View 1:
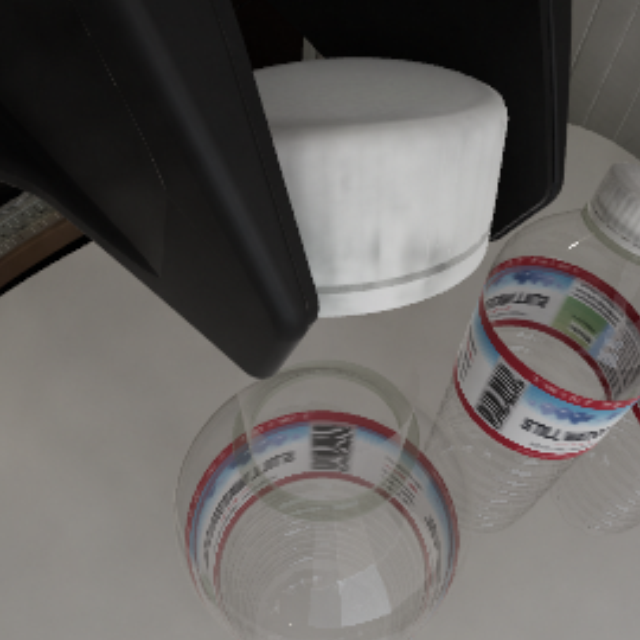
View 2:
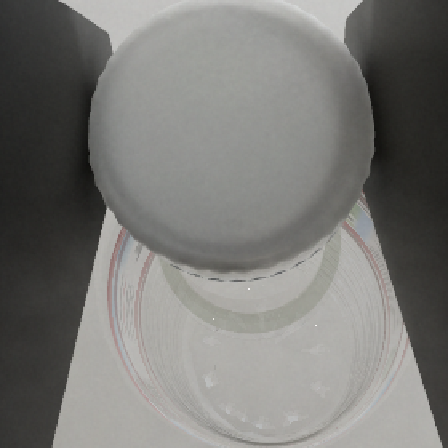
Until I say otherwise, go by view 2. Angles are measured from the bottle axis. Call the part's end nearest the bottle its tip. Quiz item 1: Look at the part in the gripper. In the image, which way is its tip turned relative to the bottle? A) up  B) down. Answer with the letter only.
A
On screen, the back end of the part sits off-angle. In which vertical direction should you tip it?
Up
